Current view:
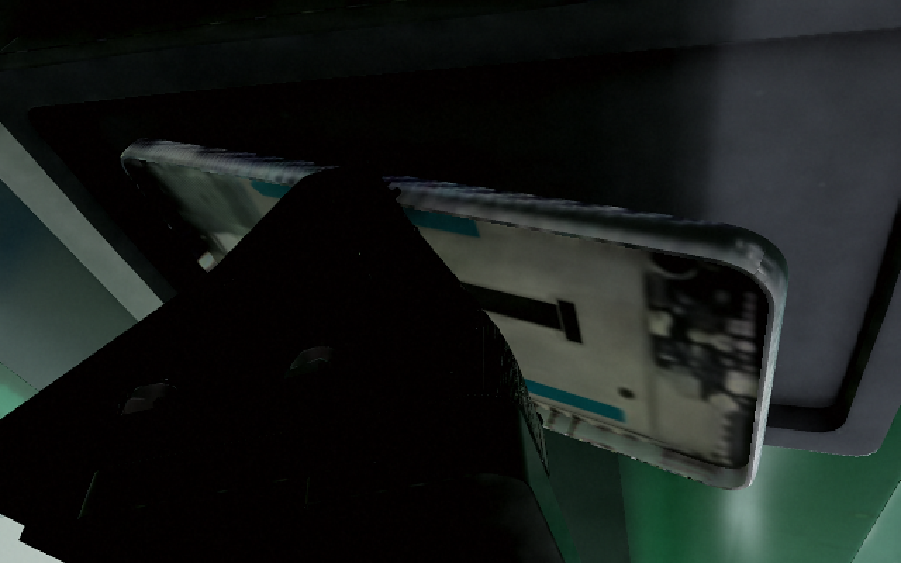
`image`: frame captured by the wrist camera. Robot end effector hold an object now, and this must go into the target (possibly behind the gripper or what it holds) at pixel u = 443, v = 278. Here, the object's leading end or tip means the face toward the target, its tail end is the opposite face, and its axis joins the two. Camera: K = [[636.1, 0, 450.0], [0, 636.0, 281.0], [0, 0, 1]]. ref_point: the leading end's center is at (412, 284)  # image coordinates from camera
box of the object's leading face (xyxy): [128, 132, 797, 470]
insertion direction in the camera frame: [0.26, -0.75, 0.61]
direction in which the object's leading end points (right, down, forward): [0.48, -0.72, 0.50]
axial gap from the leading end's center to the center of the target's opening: 21.9 mm
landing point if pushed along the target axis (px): (436, 223)

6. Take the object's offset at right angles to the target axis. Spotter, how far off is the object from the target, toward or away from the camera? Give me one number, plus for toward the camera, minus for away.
+21.8 mm

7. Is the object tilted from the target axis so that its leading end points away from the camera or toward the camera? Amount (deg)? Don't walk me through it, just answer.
toward, 7.1°

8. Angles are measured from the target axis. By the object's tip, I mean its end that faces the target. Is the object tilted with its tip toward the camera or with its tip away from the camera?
It's tilted 7.1° with its tip toward the camera.

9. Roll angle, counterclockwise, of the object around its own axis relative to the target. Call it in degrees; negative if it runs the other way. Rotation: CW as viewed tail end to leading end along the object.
1.1

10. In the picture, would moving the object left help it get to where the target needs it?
No

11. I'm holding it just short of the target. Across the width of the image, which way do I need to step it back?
To the right.
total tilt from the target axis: 14.1°
